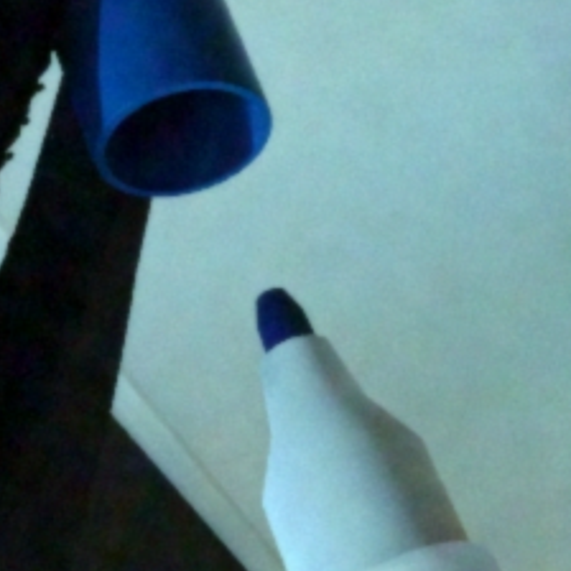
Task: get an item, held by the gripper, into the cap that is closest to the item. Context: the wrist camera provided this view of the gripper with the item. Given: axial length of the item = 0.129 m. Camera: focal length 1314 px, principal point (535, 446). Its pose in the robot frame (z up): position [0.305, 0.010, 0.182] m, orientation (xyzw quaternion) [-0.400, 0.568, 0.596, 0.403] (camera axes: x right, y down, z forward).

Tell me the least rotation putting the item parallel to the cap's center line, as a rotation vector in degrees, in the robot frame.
[0, 2, -4]
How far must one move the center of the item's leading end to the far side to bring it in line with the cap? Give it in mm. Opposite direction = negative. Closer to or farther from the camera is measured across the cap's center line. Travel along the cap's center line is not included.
1.8
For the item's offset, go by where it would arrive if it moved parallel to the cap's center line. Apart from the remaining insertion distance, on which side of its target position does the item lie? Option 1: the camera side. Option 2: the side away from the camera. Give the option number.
1
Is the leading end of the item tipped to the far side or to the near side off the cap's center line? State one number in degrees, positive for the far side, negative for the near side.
4
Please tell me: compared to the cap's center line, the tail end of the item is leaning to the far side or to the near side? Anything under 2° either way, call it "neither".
Near side
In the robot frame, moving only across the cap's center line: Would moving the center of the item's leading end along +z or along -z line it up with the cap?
+z
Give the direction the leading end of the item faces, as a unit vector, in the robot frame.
[0.92, 0.39, 0.09]
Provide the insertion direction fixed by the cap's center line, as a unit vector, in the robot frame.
[0.94, 0.32, 0.06]
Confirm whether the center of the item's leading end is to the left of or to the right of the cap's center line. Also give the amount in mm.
2.0 mm right
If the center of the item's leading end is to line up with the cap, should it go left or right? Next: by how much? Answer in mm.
2.0 mm left
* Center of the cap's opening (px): (185, 142)
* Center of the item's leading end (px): (268, 290)
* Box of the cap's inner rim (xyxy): [104, 88, 262, 191]
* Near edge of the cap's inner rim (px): (166, 94)
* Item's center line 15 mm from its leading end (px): (333, 448)
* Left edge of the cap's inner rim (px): (107, 168)
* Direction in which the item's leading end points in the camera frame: [-0.40, -0.84, 0.38]
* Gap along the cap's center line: 16.8 mm
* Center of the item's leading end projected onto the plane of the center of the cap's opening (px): (203, 122)
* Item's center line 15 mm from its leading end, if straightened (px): (332, 455)
